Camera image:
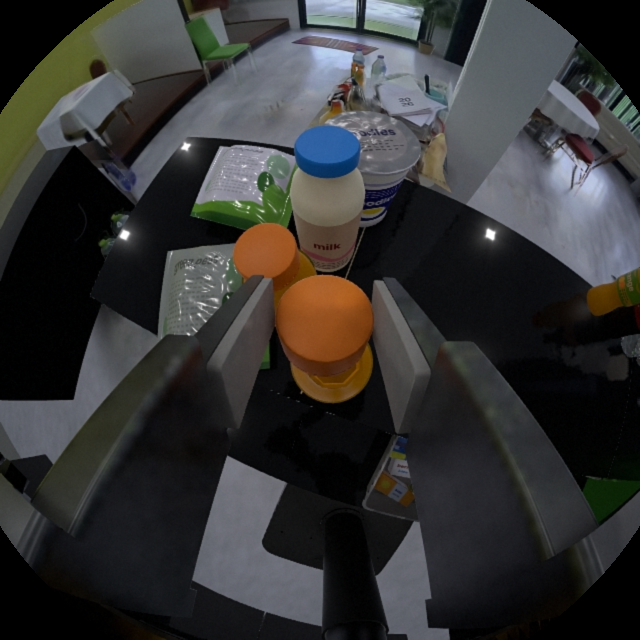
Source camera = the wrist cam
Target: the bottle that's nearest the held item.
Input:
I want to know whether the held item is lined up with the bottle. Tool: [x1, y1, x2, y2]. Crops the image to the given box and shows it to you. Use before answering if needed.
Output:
[250, 220, 420, 390]
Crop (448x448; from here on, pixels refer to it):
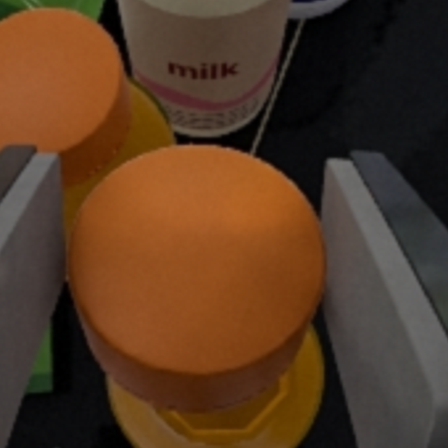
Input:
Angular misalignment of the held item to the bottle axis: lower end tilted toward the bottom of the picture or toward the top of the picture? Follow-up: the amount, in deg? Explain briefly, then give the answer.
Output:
Lower end at [195, 304]
10 mm back along its center line: [196, 274]
If it were straight, that would be at [194, 293]
The difference has a component of 19.3 px toward the top of the picture
At about 7.63 px/mm, that's 19.3 / 7.63 = 2.5 mm
Its upper end leans asin(2.5 / 10) = 14° that way, so its lower end points toward the bottom of the picture
=> down, 14 degrees
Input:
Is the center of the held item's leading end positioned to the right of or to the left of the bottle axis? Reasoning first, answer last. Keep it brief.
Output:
Lower end at [195, 304], bottle at [220, 365]
Gap along the axis ≈ 15.7 mm
Pushed straight on, it lands at [196, 317]
Its miss has a component of 24.0 px to the left
Scale that way ≈ 6.07 px/mm
Offset = 24.0 / 6.07 = 4.0 mm
=> left
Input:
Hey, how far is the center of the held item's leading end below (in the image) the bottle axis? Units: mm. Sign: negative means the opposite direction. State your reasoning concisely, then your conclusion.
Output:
Lower end at [195, 304], bottle at [220, 365]
Gap along the axis ≈ 15.7 mm
Pushed straight on, it lands at [196, 317]
Its miss has a component of 48.4 px toward the top of the picture
Scale that way ≈ 6.04 px/mm
Offset = 48.4 / 6.04 = 8.0 mm
=> -8.0
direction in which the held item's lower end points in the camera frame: [0.00, 0.44, 0.90]
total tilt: 15 degrees
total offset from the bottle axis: 8.9 mm
